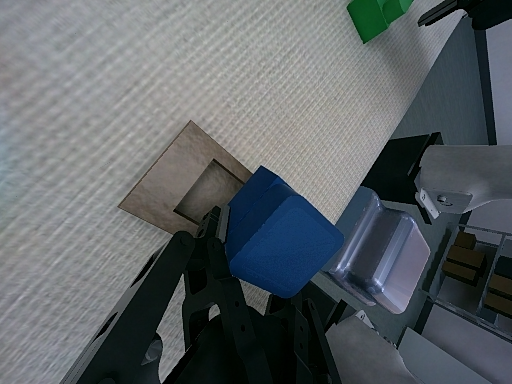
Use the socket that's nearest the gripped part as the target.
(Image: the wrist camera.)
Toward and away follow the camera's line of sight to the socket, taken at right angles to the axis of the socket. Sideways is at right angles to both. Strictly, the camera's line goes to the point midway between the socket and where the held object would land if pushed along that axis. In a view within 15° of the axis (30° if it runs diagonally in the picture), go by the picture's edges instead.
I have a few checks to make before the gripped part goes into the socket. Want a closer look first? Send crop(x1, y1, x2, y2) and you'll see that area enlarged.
crop(140, 90, 390, 340)
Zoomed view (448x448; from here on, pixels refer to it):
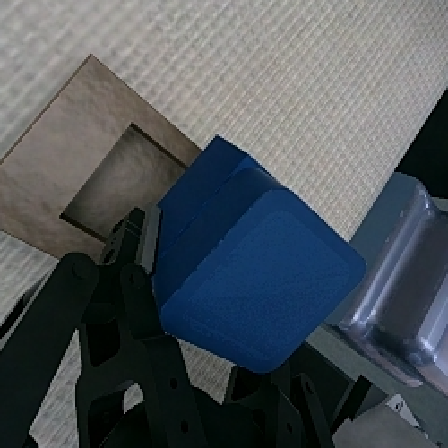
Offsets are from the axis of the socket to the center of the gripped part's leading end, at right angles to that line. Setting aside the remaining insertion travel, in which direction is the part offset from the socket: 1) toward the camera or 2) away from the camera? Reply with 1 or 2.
2
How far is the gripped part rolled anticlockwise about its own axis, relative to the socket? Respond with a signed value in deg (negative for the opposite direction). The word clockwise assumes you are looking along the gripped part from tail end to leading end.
0
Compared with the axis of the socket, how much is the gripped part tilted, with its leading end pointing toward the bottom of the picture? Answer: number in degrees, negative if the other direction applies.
-15
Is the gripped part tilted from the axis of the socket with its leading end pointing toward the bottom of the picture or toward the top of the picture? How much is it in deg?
up, 15 degrees
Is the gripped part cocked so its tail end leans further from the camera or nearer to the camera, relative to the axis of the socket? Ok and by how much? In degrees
nearer, 2 degrees
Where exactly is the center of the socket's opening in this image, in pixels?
(143, 200)
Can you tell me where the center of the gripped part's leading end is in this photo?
(219, 218)
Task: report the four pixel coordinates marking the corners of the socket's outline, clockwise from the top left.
(132, 121), (212, 186), (154, 271), (58, 217)
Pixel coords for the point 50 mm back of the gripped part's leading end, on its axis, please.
(261, 278)
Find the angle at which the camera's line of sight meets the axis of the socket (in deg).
17 degrees
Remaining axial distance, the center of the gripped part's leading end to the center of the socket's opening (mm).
Unclear at this size: about 20 to 39 mm. A closer look would settle it.
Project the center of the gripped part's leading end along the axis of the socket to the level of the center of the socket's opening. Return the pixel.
(192, 205)
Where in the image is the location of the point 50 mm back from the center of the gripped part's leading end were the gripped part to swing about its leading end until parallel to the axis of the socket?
(283, 248)
